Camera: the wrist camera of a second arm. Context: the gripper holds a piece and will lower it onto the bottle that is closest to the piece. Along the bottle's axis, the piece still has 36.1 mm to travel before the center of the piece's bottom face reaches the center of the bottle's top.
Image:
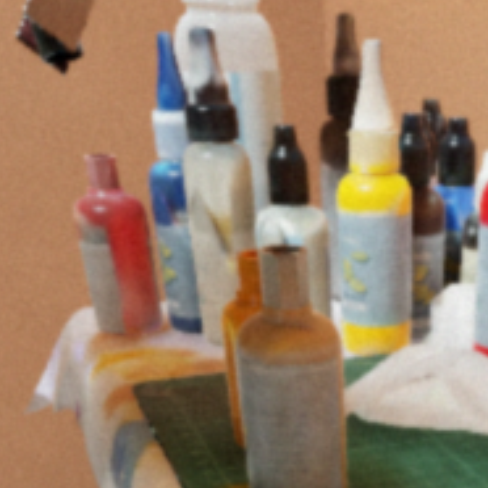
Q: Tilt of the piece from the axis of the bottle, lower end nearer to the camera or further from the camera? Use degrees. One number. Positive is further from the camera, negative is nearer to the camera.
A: -17
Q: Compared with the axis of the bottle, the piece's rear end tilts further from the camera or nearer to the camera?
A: further
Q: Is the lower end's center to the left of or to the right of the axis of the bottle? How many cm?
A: 0.8 cm left
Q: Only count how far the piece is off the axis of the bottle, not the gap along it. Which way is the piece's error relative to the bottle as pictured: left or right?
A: Left
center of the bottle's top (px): (99, 156)
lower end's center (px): (63, 57)
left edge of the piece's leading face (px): (42, 60)
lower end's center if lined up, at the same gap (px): (81, 57)
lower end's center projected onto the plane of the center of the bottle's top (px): (82, 155)
